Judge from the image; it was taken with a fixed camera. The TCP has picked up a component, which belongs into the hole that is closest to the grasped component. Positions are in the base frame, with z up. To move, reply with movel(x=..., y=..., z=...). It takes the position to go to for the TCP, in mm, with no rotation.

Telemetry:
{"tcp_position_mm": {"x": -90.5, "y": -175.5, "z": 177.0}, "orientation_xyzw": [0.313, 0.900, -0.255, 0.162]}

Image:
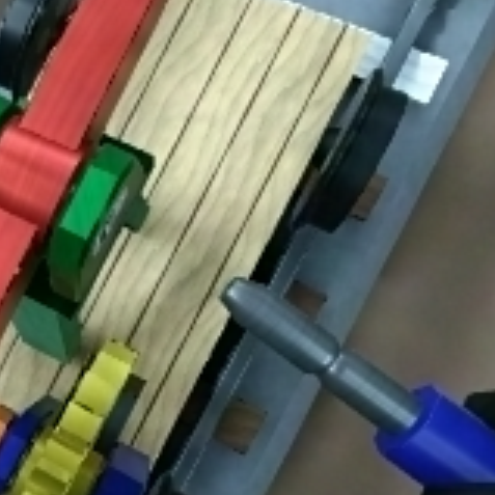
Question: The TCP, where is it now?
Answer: {"x": -90.5, "y": -175.5, "z": 177.0}
